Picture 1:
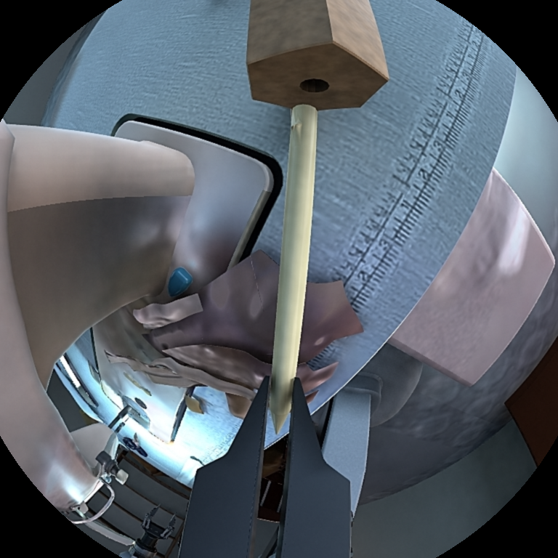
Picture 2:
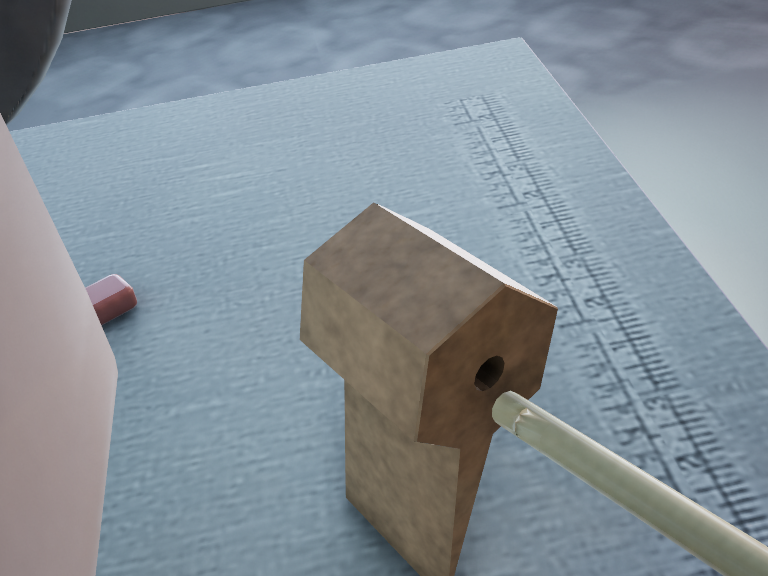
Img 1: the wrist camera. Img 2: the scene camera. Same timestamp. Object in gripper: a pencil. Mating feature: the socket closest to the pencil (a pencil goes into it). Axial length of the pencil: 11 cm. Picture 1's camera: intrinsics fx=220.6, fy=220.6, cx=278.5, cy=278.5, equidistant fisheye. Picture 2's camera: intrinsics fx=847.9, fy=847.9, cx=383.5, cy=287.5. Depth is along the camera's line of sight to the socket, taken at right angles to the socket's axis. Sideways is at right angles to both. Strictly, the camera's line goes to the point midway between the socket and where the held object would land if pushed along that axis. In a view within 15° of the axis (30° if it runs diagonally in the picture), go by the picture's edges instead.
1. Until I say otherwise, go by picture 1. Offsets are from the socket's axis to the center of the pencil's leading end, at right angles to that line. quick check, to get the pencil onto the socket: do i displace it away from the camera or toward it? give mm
toward the camera, 1.9 mm
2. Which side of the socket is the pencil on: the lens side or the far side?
the far side
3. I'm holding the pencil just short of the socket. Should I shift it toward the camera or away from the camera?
I should shift it toward the camera.
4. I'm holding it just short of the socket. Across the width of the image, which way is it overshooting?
To the left.
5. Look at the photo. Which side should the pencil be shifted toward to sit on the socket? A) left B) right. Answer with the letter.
B
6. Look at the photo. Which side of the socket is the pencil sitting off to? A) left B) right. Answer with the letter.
A
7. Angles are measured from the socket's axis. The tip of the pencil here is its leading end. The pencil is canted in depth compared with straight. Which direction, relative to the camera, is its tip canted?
Away from the camera
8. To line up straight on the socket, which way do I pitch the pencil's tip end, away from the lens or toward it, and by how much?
Toward the lens, 10°
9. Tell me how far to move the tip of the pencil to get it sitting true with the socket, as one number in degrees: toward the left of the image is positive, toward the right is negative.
3°
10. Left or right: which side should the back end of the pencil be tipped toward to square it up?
Right
